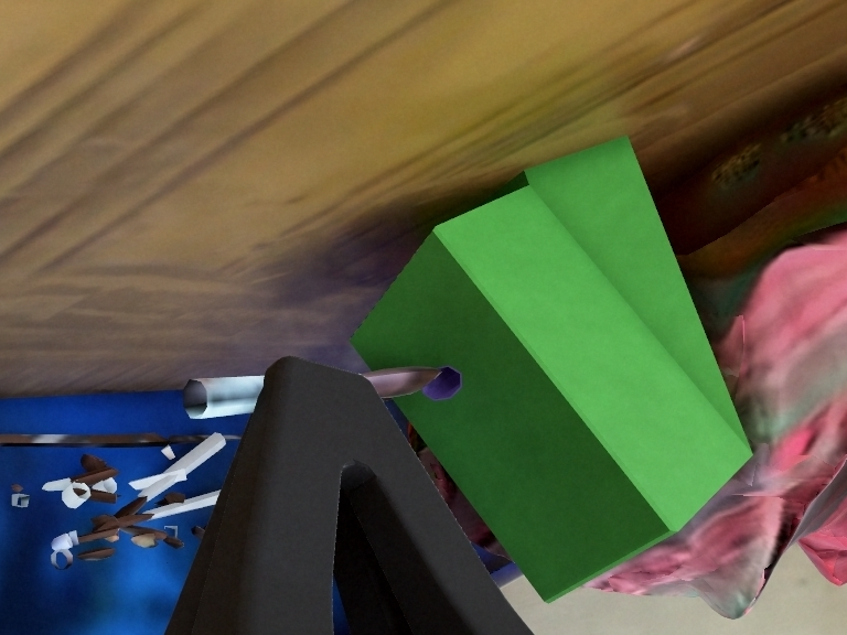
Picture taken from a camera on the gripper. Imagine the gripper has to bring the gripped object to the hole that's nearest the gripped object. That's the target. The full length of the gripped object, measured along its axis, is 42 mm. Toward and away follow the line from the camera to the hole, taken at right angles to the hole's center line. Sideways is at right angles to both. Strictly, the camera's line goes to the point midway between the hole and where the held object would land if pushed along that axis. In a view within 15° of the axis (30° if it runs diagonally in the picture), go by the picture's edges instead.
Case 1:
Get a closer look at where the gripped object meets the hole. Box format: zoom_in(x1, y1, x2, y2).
zoom_in(370, 330, 500, 460)
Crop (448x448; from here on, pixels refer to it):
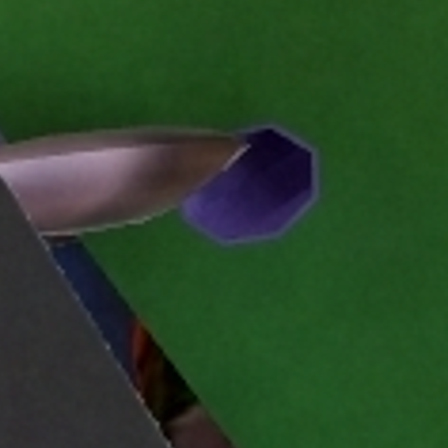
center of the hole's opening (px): (247, 185)
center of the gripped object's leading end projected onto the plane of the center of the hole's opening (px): (247, 151)
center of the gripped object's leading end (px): (207, 174)
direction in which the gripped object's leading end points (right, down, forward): [0.64, 0.00, 0.77]

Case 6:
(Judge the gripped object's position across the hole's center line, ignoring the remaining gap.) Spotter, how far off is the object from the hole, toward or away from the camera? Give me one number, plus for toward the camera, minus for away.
+1.2 mm

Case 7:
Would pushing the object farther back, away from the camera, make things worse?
No
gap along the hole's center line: 2.6 mm

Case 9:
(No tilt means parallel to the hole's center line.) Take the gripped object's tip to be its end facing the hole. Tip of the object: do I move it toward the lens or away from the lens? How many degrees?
Toward the lens, 14.2°
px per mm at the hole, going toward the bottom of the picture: 23.1

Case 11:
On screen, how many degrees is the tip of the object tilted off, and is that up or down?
16.3°, down

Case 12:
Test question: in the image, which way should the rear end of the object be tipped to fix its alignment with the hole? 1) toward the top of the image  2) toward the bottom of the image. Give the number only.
2
